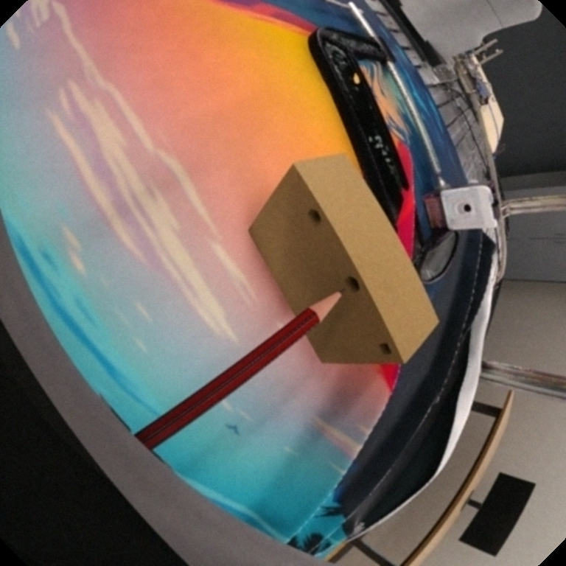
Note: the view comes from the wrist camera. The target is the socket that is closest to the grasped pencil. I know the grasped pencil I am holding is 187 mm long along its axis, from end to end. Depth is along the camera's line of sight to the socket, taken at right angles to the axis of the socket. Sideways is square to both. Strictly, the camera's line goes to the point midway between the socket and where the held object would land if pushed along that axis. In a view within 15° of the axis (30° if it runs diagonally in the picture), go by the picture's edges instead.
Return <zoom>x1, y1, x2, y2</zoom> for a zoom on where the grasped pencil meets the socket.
<zoom>280, 240, 380, 340</zoom>
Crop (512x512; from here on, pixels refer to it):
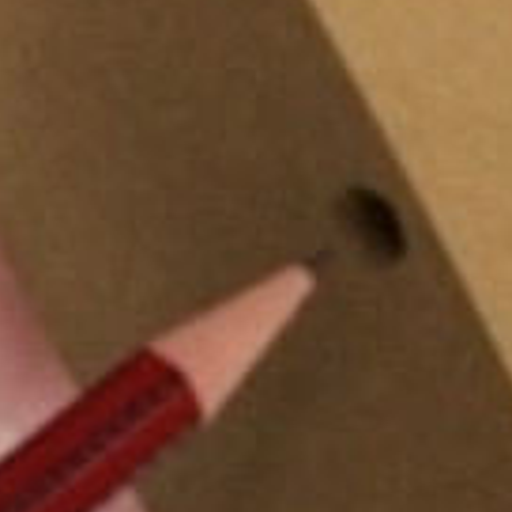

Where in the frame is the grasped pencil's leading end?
(335, 248)

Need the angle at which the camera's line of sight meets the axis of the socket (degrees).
50

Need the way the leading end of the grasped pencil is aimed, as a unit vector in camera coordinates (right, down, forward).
[0.73, -0.50, 0.46]

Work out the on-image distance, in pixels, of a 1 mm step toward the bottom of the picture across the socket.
12.6

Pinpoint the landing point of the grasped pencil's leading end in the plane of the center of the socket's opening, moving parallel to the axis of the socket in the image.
(382, 216)

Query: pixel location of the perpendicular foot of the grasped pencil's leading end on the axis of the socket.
(321, 260)

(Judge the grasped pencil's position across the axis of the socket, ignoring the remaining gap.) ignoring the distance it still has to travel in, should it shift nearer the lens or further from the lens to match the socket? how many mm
further from the lens, 2 mm

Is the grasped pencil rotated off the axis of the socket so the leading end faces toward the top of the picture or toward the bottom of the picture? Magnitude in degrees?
5° up

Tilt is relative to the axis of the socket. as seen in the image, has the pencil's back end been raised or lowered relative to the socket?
it's been lowered.

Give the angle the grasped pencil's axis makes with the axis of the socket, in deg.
5
